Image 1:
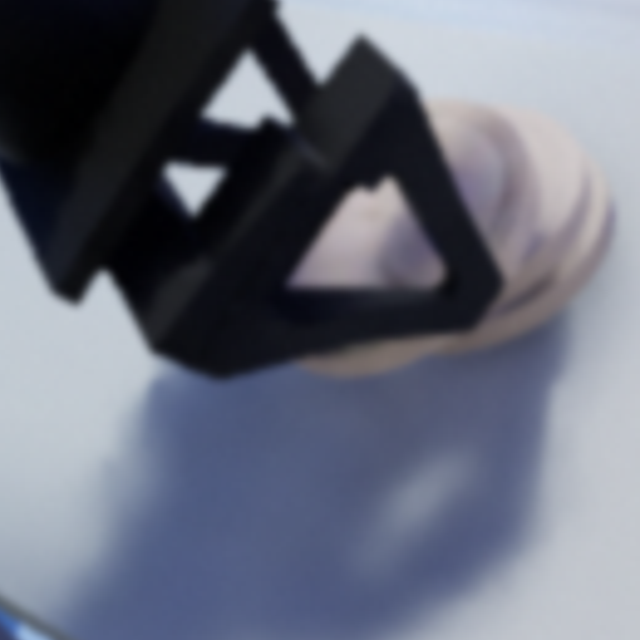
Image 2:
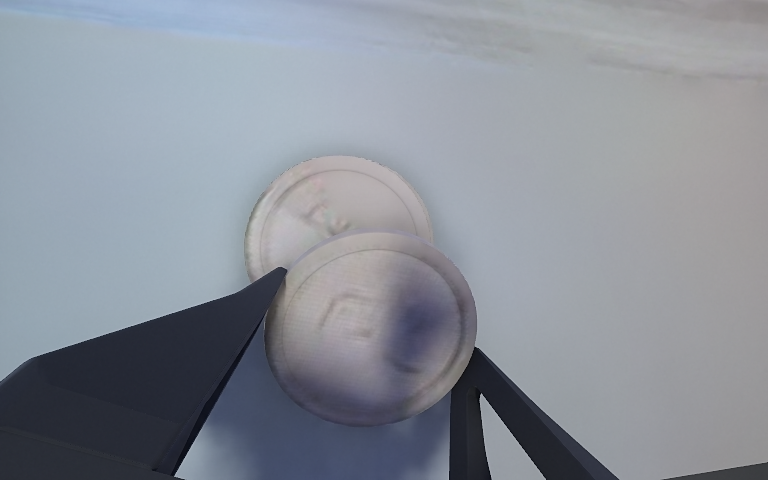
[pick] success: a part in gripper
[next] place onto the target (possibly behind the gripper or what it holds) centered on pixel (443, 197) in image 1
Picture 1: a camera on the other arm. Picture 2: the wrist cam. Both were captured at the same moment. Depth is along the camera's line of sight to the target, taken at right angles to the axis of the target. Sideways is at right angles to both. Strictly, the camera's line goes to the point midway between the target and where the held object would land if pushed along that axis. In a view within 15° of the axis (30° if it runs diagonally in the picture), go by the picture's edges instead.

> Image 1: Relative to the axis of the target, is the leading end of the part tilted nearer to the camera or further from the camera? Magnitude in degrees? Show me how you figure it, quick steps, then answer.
Leading end at (396, 241)
10 mm back along its center line: (378, 216)
If it were straight, that would be at (383, 211)
The difference has a component of 1.4 px nearer to the camera
At about 2.5 px/mm, that's 1.4 / 2.5 = 0.6 mm
Its back end leans asin(0.6 / 10) = 3° that way, so its leading end points further from the camera
Final answer: Further, 3°
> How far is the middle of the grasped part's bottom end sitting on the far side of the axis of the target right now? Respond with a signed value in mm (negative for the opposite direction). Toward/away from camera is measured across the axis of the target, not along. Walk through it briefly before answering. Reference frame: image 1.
Leading end at (396, 241), target at (443, 197)
Gap along the axis ≈ 13.8 mm
Pushed straight on, it lands at (414, 281)
Its miss has a component of 64.8 px nearer to the camera
Scale that way ≈ 2.41 px/mm
Offset = 64.8 / 2.41 = 26.9 mm
Final answer: -26.9
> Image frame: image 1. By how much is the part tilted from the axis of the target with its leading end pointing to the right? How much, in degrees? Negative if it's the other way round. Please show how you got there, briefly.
Leading end at (396, 241)
10 mm back along its center line: (378, 216)
If it were straight, that would be at (383, 211)
The difference has a component of 6.7 px to the left
At about 4.1 px/mm, that's 6.7 / 4.1 = 1.6 mm
Its back end leans asin(1.6 / 10) = 9° that way, so its leading end points to the right
Final answer: 9
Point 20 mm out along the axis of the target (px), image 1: (420, 139)
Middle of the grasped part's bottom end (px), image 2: (373, 326)
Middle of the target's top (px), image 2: (343, 249)
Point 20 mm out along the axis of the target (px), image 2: (347, 254)
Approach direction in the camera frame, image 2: [-0.20, -0.07, 0.98]
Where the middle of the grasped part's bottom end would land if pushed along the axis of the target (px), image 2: (367, 315)
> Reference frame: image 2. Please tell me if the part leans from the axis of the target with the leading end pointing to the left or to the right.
Right
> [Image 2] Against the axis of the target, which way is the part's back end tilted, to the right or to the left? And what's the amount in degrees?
Left, 4°
